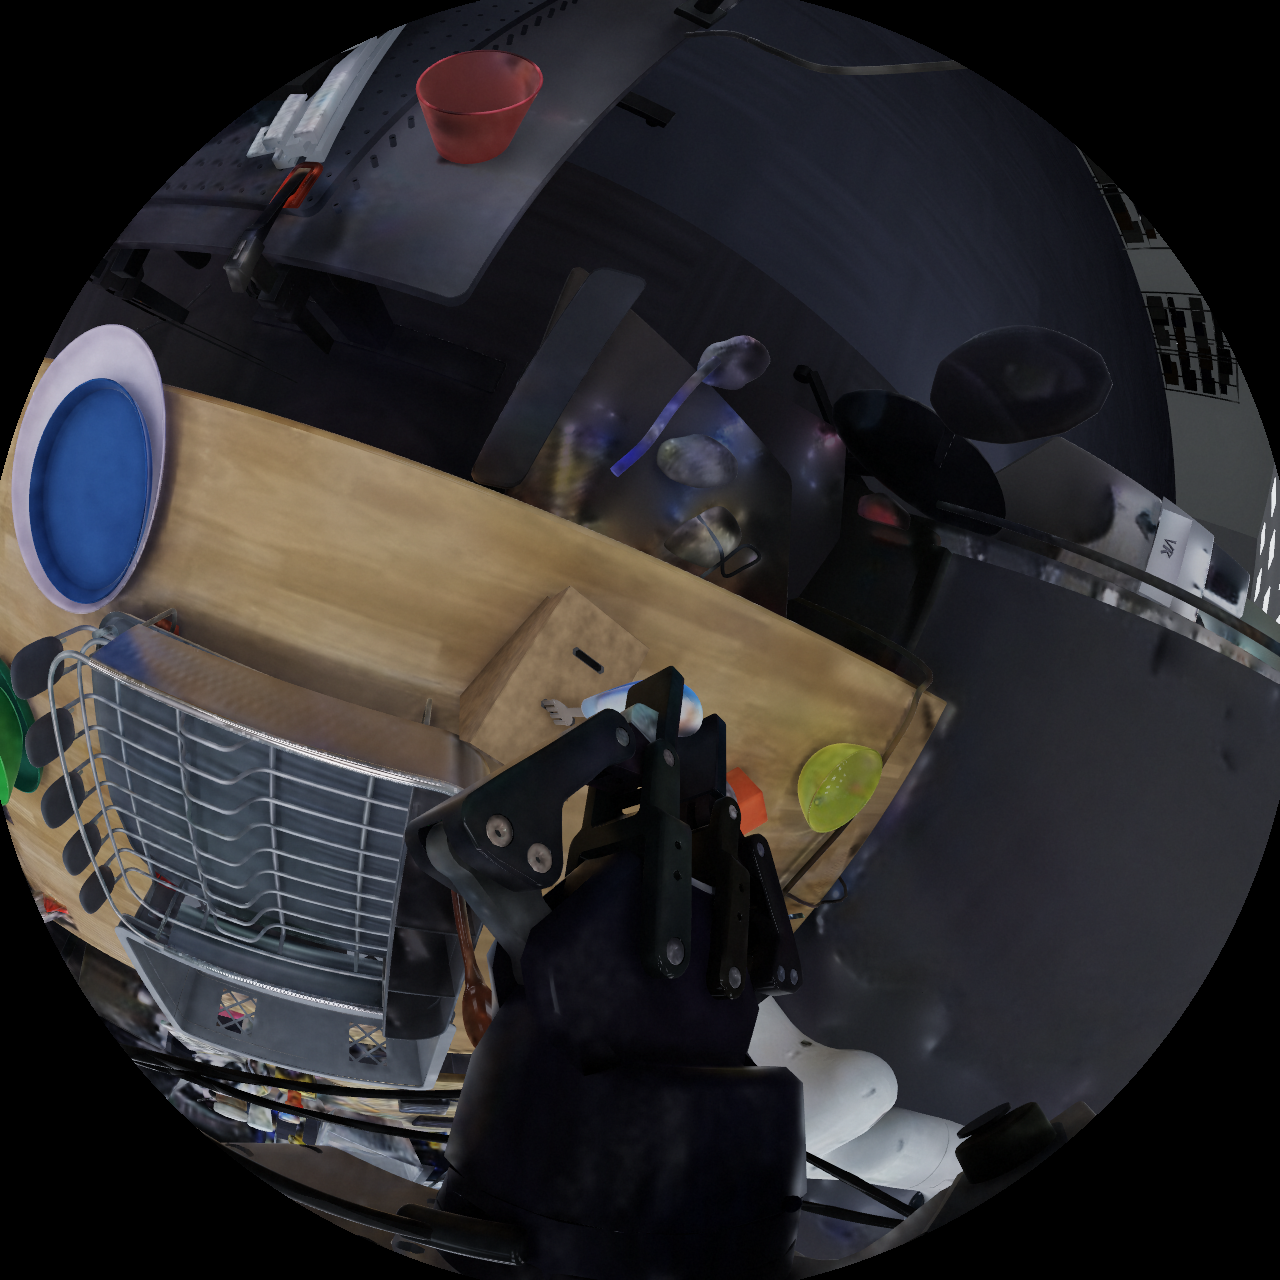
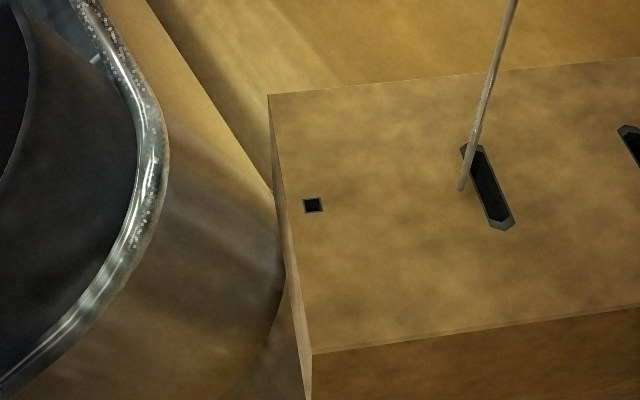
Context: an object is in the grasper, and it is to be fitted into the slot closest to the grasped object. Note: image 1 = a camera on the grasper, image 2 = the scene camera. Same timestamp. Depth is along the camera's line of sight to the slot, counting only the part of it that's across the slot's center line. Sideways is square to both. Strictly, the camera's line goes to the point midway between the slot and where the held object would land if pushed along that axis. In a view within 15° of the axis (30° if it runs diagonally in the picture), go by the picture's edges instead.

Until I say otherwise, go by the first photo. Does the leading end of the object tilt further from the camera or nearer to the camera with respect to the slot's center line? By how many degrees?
Nearer, 1°
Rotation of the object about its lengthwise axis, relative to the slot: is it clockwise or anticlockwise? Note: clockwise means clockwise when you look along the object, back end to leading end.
Clockwise
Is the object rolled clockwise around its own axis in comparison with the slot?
Yes
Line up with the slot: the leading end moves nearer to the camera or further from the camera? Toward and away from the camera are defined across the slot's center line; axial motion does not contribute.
Further
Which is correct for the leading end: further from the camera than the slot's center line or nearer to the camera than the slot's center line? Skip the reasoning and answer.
Nearer
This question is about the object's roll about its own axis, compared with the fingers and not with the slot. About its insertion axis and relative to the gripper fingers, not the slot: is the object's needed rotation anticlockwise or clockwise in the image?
anticlockwise
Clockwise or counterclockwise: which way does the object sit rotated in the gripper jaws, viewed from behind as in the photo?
Clockwise
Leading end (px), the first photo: [549, 712]
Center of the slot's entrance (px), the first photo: [558, 712]
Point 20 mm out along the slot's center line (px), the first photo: [570, 712]
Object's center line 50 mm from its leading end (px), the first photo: [582, 711]
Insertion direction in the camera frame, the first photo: [-0.53, 0.15, 0.84]
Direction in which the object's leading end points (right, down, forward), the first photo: [-0.54, 0.15, 0.83]
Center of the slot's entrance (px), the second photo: [486, 184]
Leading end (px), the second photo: [465, 164]
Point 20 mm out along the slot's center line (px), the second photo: [506, 123]
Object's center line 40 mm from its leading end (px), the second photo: [507, 26]
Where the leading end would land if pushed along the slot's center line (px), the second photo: [465, 168]
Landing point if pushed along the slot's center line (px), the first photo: [548, 712]
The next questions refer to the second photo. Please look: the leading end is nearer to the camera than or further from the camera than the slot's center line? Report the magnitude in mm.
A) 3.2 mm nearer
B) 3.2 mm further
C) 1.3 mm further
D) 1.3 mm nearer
B
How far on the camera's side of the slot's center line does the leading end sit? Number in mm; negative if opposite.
-3.2
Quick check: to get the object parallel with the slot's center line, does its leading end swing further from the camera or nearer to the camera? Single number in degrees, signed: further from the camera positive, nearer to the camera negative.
0
